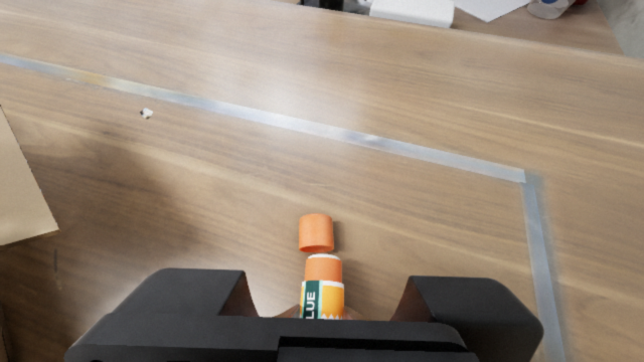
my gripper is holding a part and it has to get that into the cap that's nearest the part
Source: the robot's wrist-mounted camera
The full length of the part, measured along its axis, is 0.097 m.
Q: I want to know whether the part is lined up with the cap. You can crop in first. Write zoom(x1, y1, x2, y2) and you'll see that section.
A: zoom(250, 210, 380, 340)
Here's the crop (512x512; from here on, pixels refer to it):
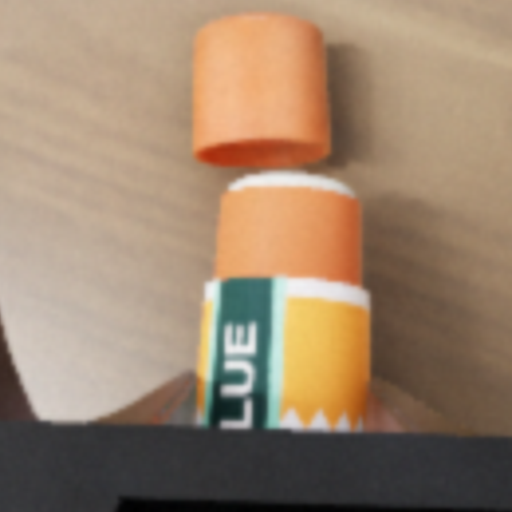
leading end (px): (291, 189)
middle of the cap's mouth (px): (262, 154)
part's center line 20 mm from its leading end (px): (286, 313)
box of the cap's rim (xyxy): [199, 140, 325, 167]
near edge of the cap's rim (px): (260, 140)
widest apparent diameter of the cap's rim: 126 px
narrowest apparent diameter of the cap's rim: 27 px
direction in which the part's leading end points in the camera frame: [0.05, -0.83, 0.55]
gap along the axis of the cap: 9 mm
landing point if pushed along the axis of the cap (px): (289, 138)
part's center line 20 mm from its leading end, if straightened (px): (295, 314)
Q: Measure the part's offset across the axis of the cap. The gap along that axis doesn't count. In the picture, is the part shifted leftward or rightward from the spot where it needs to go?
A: It's shifted rightward.
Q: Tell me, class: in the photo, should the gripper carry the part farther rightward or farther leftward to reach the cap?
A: It should carry it farther leftward.
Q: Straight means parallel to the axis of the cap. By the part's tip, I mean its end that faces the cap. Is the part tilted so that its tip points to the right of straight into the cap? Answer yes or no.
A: yes
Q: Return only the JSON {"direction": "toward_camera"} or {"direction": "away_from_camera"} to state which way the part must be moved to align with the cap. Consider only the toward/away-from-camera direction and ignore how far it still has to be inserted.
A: {"direction": "away_from_camera"}
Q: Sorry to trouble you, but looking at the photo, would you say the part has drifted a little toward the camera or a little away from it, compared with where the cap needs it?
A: toward
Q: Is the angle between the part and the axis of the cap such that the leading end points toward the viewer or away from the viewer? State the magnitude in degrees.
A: away, 4.9°
